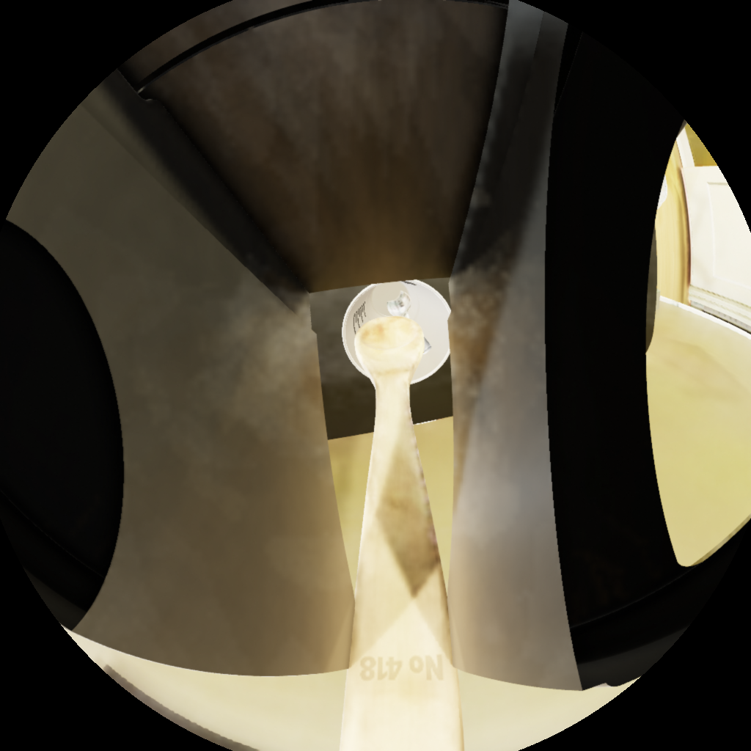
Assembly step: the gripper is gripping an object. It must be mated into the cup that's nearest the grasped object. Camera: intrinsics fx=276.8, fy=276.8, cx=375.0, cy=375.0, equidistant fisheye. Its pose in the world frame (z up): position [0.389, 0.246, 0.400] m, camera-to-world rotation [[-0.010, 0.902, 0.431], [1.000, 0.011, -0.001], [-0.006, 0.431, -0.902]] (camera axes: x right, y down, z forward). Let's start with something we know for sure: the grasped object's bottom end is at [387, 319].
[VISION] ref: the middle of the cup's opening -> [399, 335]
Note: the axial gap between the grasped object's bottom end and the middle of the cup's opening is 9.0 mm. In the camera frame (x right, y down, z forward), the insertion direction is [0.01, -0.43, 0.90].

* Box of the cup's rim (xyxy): [344, 280, 452, 383]
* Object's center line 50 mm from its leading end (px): [388, 341]
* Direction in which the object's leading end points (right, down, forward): [0.02, -0.46, 0.89]
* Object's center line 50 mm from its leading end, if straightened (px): [390, 339]
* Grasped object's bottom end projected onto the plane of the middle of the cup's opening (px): [387, 317]
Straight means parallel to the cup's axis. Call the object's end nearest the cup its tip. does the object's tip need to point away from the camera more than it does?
yes
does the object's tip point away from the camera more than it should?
no
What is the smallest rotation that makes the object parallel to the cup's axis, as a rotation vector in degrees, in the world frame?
[-1, -2, 0]
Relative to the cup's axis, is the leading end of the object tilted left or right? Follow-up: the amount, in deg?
Right, 1 degree
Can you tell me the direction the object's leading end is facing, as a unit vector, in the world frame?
[-0.03, 0.02, -1.00]
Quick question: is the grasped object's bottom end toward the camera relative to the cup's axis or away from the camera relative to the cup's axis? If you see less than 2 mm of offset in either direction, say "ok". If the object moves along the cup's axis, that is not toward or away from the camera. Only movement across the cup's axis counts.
Toward
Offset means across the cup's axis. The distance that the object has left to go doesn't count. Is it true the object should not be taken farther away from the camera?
No
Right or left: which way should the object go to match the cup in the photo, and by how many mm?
Right, 7 mm
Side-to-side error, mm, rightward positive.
-7 mm
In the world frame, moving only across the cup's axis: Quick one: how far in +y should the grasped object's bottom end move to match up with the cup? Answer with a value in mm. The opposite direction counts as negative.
11
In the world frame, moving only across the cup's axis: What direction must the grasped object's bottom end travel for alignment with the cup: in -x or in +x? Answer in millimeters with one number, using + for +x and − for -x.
15
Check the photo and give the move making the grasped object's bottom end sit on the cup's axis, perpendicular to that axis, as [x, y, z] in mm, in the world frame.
[15.3, 11.0, 0.0]
